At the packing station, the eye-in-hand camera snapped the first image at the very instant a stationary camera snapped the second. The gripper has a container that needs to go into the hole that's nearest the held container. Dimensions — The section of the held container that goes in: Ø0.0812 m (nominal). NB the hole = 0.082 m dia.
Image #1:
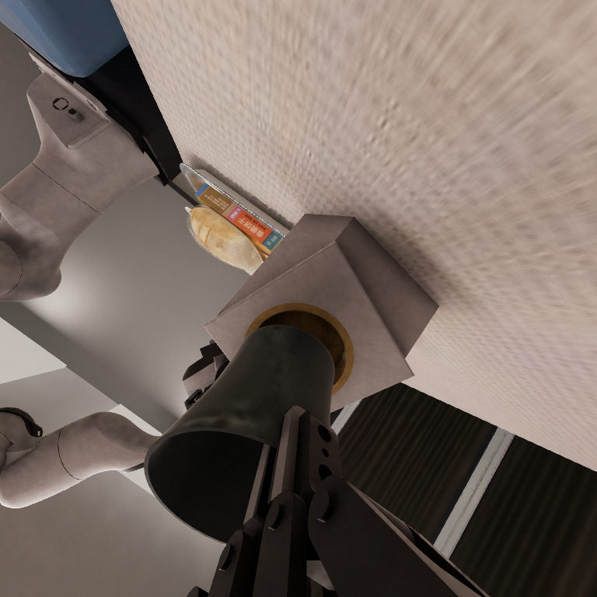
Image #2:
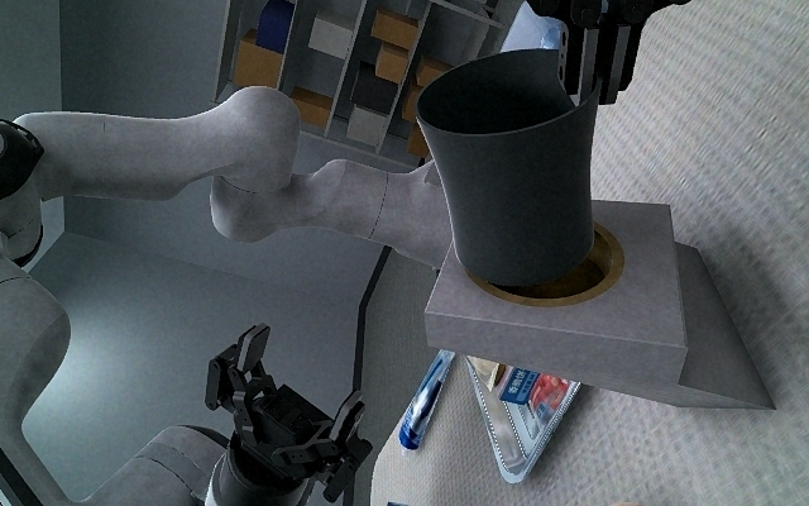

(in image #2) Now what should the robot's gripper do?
Swing the container's tail end 6° right and 4° away from the camera, pivoting on its leading end. Shift the container 10.5 mm right and 1.1 mm towards the camera. Then guide it straight in.
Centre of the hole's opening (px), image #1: (296, 356)
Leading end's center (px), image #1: (285, 366)
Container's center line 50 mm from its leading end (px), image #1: (268, 418)
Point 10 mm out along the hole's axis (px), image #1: (295, 362)
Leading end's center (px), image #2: (522, 239)
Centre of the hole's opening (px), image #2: (540, 252)
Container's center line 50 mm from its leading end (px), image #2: (513, 169)
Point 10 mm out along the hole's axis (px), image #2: (540, 239)
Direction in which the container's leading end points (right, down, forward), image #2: [0.23, 0.74, 0.63]
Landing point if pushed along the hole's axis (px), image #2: (522, 250)
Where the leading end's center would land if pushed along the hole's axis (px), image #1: (286, 361)
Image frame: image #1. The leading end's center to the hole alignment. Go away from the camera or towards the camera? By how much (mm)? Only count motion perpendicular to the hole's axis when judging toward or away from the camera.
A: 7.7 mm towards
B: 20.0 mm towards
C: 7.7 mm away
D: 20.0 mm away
A
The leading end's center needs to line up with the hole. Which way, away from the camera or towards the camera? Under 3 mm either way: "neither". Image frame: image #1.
Towards
